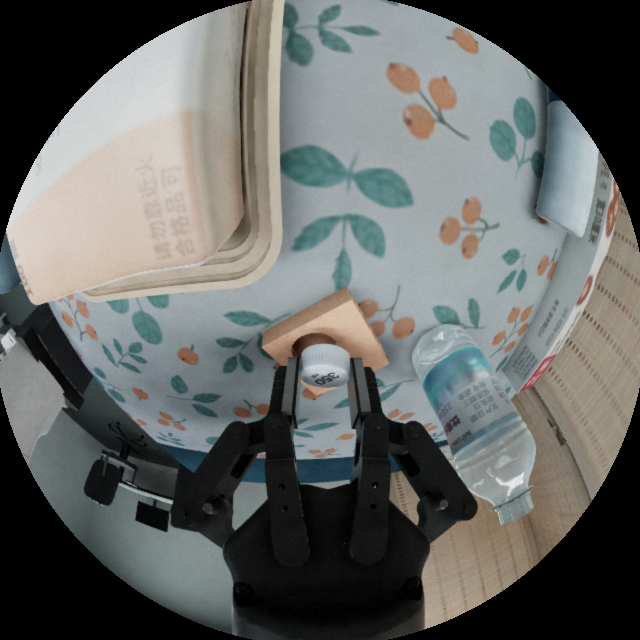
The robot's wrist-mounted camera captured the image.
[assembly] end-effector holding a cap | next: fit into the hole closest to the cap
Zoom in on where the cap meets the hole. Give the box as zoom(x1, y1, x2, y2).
zoom(270, 260, 400, 390)
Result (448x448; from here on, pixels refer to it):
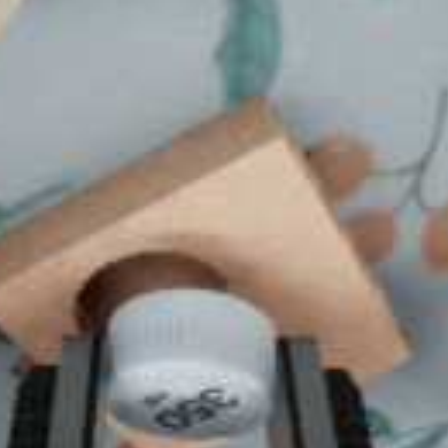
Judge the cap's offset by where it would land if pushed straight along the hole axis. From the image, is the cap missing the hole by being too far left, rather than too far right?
No
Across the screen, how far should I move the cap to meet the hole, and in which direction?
6.6 mm to the left
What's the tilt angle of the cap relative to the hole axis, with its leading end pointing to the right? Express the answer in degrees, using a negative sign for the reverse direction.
10
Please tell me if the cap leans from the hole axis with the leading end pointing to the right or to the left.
Right
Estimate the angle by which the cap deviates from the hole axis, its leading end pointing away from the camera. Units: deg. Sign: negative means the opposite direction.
-11
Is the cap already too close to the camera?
Yes
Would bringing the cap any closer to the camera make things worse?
Yes
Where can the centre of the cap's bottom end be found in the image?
(191, 335)
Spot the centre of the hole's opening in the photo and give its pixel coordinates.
(153, 312)
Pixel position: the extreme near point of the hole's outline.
(145, 252)
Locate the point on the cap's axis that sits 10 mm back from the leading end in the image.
(188, 384)
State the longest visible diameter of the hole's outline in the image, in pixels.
160 px
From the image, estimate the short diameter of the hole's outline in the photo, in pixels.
113 px
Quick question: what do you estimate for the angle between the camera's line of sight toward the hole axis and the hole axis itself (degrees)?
45°
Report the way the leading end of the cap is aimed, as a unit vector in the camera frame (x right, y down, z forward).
[0.07, -0.75, 0.65]
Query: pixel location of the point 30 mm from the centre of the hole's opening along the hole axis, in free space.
(165, 433)
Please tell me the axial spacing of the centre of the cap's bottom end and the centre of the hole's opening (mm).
15.9 mm
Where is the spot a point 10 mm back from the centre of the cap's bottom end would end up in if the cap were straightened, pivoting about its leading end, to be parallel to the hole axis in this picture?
(197, 378)
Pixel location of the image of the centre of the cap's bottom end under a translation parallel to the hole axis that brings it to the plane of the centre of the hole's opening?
(183, 275)
